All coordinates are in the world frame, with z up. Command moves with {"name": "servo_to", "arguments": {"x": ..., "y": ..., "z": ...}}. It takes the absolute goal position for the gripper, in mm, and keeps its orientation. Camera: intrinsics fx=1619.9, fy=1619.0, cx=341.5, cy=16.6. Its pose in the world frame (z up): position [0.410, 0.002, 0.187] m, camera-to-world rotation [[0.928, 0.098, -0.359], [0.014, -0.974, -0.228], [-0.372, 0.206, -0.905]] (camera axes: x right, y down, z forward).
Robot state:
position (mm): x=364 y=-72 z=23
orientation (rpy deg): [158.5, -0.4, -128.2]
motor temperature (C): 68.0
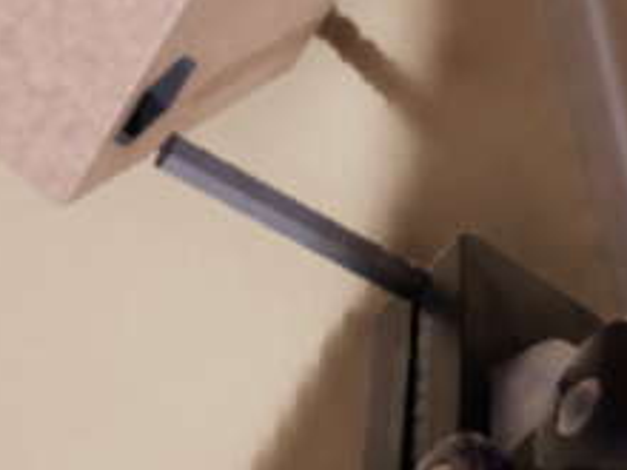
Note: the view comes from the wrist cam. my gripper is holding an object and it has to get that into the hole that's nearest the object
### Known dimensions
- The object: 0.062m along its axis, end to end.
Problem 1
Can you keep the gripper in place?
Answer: {"name": "servo_to", "arguments": {"x": 364, "y": -72, "z": 23}}
